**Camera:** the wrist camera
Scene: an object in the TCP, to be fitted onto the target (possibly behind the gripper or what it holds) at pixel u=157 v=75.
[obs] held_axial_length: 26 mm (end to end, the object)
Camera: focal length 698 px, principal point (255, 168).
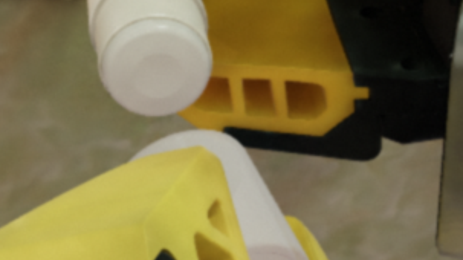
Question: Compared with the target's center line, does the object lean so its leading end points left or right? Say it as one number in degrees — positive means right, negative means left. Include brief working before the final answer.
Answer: Leading end at (182, 183)
10 mm back along its center line: (200, 224)
If it were straight, that would be at (188, 222)
The difference has a component of 11.5 px right
At about 6.02 px/mm, that's 11.5 / 6.02 = 1.9 mm
Its tail end leans asin(1.9 / 10) = 11° that way, so its leading end points left
So: -11

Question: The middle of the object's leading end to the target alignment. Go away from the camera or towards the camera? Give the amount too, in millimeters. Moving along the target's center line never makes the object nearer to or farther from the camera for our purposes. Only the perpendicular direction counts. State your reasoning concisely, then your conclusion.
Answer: Leading end at (182, 183), target at (157, 75)
Gap along the axis ≈ 22.3 mm
Pushed straight on, it lands at (169, 113)
Its miss has a component of 39.2 px away from the camera
Scale that way ≈ 4.31 px/mm
Offset = 39.2 / 4.31 = 9.1 mm
So: Towards, 9.1 mm

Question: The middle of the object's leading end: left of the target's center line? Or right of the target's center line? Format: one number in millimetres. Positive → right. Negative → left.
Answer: +1.1

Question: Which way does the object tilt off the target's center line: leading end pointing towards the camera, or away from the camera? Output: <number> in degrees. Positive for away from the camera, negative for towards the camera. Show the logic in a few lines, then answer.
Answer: If it were straight, the object would be seen about 40° from end-on
It's seen about 49° from end-on
Its tail end leans 49 - 40 = 9° away from the camera, so its leading end points towards the camera
So: -9
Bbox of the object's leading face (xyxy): [111, 128, 248, 233]
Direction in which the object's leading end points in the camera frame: [-0.38, -0.67, 0.63]
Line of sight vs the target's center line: 31°
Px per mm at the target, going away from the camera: 4.5
